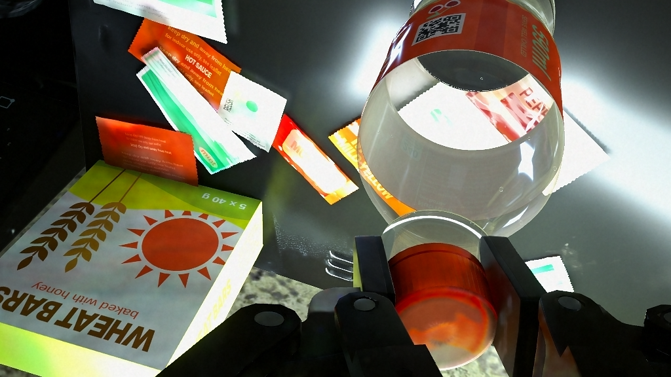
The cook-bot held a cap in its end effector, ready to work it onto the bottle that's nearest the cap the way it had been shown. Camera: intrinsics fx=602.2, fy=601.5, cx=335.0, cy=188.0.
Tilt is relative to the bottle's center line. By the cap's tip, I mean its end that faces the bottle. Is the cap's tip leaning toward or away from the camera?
It's leaning away from the camera.
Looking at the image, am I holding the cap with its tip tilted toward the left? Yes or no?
Yes
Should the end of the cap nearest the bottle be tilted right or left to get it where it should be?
right
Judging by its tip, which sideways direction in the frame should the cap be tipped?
Right
